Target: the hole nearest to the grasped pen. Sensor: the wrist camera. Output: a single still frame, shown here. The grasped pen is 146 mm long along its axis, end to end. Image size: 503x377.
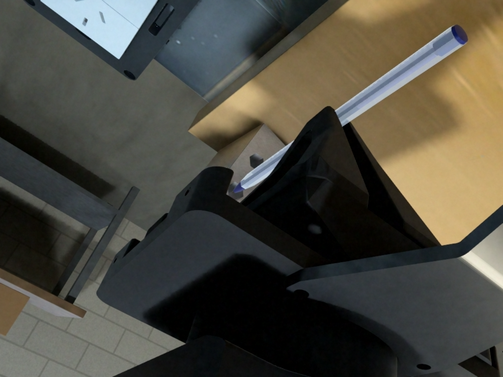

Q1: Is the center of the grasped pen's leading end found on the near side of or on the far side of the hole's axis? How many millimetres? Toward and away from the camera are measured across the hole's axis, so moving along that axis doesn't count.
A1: Near side, 2.2 mm

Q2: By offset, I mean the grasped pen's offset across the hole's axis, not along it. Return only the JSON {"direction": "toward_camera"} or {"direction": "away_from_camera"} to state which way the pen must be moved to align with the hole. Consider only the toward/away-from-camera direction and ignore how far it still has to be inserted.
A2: {"direction": "away_from_camera"}

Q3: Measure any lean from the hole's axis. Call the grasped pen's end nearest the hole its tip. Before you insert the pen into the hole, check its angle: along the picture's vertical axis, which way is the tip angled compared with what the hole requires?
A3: Down

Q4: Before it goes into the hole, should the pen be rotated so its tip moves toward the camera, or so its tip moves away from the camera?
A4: It should be rotated so its tip moves away from the camera.

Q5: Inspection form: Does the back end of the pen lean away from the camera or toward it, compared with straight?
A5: The back end leans 3.3° away from the camera.

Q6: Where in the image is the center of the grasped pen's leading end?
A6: (232, 192)

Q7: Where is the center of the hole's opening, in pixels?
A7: (235, 191)

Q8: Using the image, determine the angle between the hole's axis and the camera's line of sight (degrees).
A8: 33.9 deg

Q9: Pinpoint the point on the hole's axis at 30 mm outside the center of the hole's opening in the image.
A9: (265, 178)

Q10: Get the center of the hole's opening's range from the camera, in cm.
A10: 25.4 cm

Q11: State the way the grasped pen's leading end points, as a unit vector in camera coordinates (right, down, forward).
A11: [-0.53, 0.35, 0.77]

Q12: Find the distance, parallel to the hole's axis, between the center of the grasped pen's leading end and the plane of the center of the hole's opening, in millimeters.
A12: 0.2 mm

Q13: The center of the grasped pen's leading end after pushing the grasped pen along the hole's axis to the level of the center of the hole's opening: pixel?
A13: (232, 192)

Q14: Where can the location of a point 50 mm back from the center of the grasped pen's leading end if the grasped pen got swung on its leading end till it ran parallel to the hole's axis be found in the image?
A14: (285, 169)

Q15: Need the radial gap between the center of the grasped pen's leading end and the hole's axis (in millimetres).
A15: 2.2 mm
